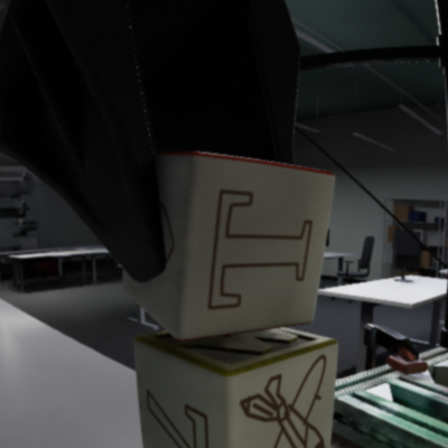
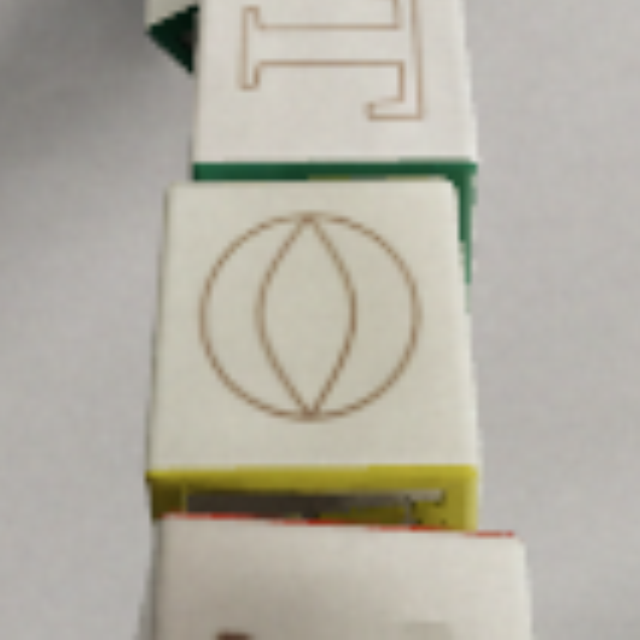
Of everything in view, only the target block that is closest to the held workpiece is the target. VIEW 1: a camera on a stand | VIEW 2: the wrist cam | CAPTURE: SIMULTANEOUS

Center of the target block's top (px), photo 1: [234, 337]
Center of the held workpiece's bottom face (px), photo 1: [212, 307]
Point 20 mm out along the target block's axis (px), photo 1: [235, 234]
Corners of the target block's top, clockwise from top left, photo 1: [130, 335], [239, 315], [341, 338], [227, 374]
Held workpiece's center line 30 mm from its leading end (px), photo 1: [228, 159]
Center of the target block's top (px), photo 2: [316, 559]
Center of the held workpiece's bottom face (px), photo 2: [318, 576]
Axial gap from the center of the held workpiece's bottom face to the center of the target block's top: 5.0 mm
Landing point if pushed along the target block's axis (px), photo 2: [318, 517]
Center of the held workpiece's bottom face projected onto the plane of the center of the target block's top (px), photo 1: [212, 330]
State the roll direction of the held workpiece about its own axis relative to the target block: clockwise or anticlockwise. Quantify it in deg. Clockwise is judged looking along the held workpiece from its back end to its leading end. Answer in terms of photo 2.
Clockwise, 9°
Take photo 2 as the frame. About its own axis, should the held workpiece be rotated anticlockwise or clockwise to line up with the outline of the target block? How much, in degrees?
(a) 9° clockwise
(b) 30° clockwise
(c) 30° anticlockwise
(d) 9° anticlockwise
d
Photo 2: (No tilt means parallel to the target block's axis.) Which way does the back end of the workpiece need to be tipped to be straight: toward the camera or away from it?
The back end needs to be tipped toward the camera.
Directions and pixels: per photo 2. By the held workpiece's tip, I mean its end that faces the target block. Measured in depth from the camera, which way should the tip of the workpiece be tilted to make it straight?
Away from the camera
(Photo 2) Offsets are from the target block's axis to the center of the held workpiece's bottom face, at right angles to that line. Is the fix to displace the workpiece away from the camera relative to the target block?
Yes
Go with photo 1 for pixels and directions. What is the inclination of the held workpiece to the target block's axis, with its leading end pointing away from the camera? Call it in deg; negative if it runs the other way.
8
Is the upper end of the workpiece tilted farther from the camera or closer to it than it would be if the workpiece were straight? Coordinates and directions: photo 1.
closer
